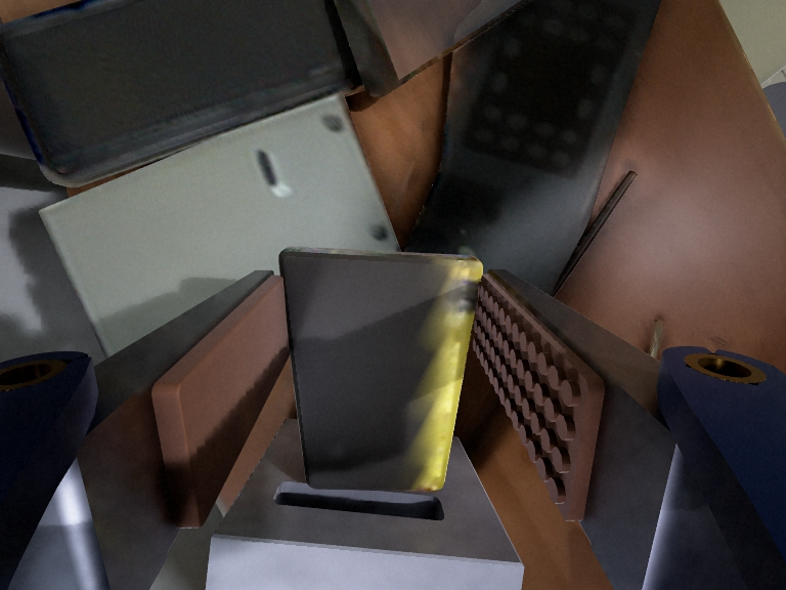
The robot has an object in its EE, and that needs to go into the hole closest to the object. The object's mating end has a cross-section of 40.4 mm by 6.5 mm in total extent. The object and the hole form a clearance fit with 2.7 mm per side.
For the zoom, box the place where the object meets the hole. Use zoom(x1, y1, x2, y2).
zoom(190, 170, 610, 590)
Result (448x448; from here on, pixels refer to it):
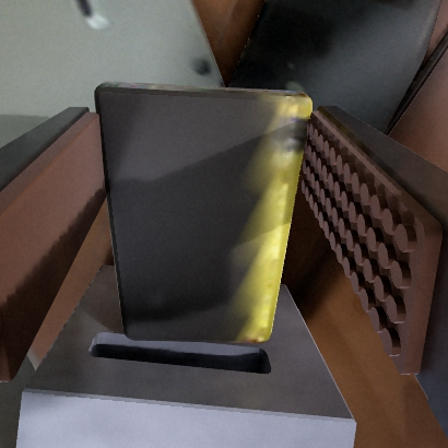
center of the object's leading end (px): (197, 336)
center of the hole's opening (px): (181, 352)
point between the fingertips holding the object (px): (204, 151)
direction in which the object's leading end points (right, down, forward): [-0.04, 0.96, 0.29]
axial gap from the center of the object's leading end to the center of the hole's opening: 3.2 mm
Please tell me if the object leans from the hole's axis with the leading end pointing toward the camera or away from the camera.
away
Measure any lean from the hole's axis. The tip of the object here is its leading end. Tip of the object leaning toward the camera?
No
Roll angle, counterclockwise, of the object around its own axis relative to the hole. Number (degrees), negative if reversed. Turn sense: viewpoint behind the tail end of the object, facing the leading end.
0
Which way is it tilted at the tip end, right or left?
right
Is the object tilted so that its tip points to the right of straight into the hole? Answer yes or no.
yes
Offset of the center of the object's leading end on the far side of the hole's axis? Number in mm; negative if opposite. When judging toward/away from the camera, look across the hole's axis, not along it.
+2.7
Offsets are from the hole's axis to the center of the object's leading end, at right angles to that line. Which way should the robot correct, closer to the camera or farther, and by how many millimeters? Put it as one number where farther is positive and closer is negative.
-2.7 mm
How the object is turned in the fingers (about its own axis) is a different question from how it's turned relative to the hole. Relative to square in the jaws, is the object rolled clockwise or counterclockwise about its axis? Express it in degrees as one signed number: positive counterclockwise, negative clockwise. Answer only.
0
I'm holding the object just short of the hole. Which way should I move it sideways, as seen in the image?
Left.
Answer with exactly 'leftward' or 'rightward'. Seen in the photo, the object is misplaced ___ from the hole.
rightward
